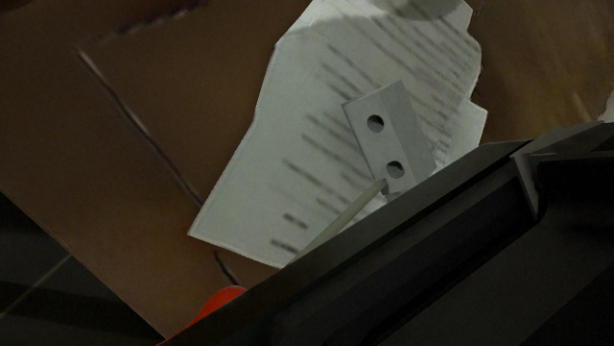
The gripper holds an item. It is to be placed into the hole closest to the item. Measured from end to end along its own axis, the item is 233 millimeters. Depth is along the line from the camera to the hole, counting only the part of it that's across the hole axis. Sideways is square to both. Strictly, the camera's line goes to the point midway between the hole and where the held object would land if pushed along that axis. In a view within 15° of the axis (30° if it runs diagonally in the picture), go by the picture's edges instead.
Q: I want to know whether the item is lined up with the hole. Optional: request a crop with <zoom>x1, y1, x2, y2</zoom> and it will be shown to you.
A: <zoom>330, 120, 430, 220</zoom>
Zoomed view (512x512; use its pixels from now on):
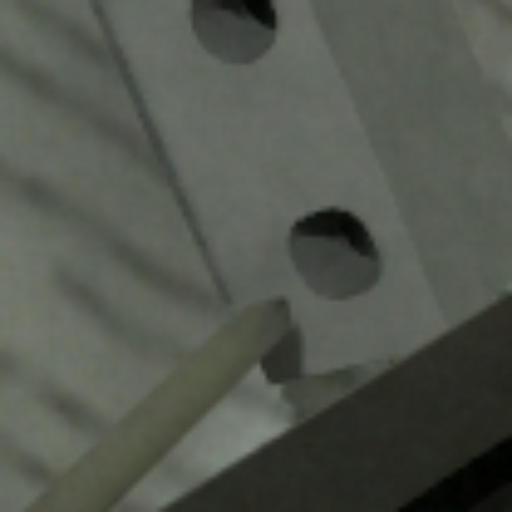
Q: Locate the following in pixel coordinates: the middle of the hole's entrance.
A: [334, 254]
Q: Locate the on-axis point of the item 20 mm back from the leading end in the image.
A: [209, 374]
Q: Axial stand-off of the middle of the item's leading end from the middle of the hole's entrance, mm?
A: 7.2 mm
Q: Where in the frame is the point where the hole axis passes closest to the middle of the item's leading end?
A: [307, 278]
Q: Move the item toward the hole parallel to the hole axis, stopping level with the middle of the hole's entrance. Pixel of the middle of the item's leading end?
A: [311, 276]
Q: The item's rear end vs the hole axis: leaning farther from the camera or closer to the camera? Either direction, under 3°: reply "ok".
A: ok
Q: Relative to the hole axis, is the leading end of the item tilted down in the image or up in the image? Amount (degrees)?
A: 1° up
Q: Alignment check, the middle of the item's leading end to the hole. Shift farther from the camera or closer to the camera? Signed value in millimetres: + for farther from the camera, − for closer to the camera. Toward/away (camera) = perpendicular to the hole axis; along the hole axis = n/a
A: -4.3
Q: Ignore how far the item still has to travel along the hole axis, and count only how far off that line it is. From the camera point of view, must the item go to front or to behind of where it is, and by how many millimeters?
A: To front, 4.3 mm
